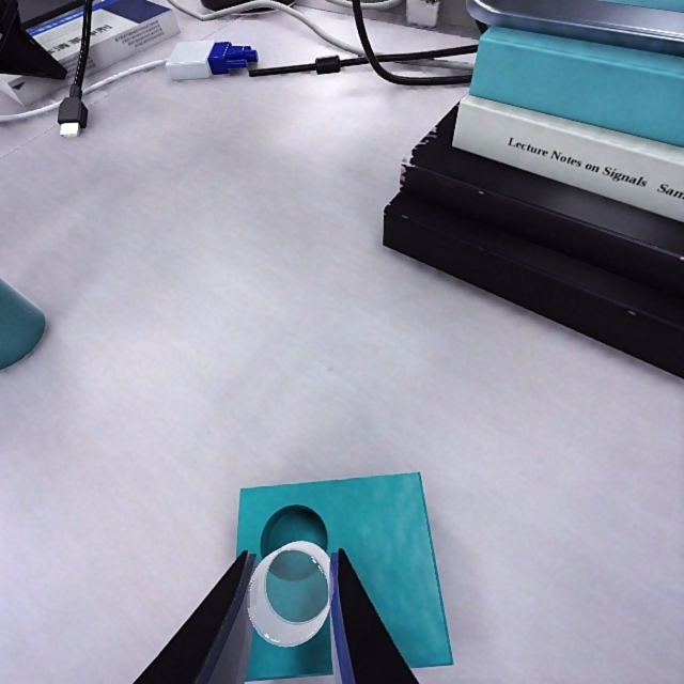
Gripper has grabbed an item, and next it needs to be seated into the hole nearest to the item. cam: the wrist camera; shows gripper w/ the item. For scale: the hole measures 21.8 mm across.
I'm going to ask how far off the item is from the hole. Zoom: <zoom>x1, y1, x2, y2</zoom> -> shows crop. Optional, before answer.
<zoom>170, 414, 440, 684</zoom>
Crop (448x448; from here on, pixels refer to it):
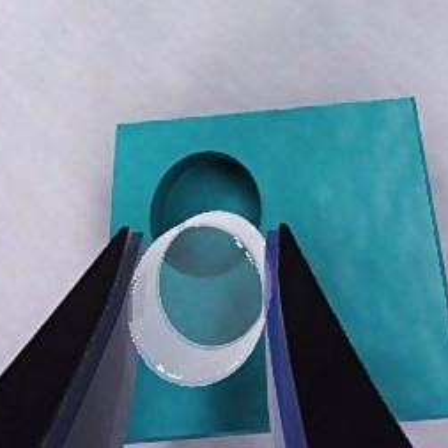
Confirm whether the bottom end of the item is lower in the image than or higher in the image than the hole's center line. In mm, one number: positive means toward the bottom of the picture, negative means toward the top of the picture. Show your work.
Leading end at (214, 278), hole at (205, 211)
Gap along the axis ≈ 8.4 mm
Pushed straight in, it lands at (222, 277)
Its miss has a component of 66.0 px toward the bottom of the picture
Scale that way ≈ 6.11 px/mm
Offset = 66.0 / 6.11 = 10.8 mm
So: 10.8
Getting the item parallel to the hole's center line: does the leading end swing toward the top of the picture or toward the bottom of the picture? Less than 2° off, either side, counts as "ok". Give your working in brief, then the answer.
Leading end at (214, 278)
20 mm back along its center line: (201, 295)
If it were straight, that would be at (192, 280)
The difference has a component of 15.2 px toward the bottom of the picture
At about 8.18 px/mm, that's 15.2 / 8.18 = 1.9 mm
Its rear end leans asin(1.9 / 20) = 5° that way, so its leading end points toward the top of the picture
So: down
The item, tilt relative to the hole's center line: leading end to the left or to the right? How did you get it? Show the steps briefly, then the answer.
Leading end at (214, 278)
20 mm back along its center line: (201, 295)
If it were straight, that would be at (192, 280)
The difference has a component of 9.9 px to the right
At about 6.8 px/mm, that's 9.9 / 6.8 = 1.5 mm
Its rear end leans asin(1.5 / 20) = 4° that way, so its leading end points to the left
So: left
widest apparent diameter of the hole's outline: 128 px
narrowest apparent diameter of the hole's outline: 110 px
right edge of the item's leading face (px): (274, 277)
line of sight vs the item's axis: 8°
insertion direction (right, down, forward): [0.07, 0.52, 0.85]
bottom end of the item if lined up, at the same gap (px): (197, 208)
